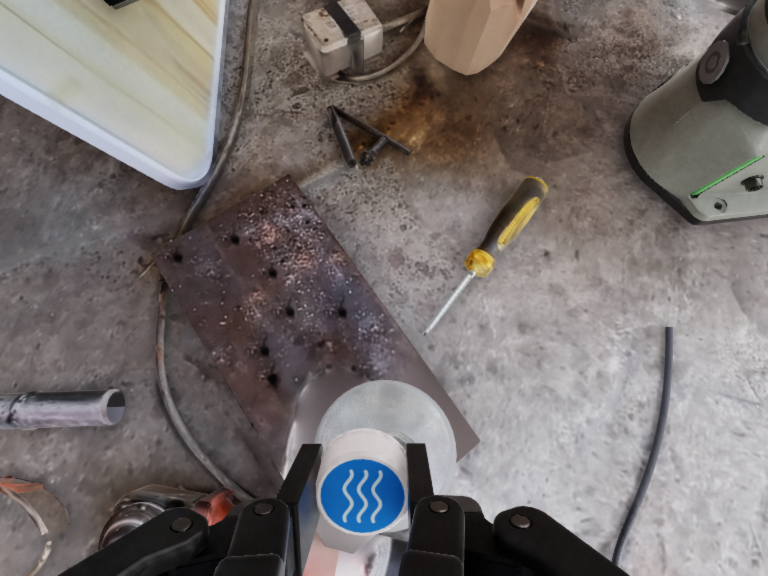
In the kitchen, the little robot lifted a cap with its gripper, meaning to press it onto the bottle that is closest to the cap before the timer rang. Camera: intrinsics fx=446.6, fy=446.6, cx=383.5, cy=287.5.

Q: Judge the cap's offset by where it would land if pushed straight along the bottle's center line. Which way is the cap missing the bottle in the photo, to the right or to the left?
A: It's missing it to the left.
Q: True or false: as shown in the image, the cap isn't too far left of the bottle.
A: False
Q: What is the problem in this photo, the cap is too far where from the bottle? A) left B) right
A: A
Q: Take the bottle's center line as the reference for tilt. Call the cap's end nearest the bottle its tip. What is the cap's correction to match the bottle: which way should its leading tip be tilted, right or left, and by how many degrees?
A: Left, 2 degrees
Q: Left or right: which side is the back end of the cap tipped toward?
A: Left
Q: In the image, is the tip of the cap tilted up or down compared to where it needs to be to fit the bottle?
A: up
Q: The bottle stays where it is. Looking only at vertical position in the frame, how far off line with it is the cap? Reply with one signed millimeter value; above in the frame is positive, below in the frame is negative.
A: +1.0 mm
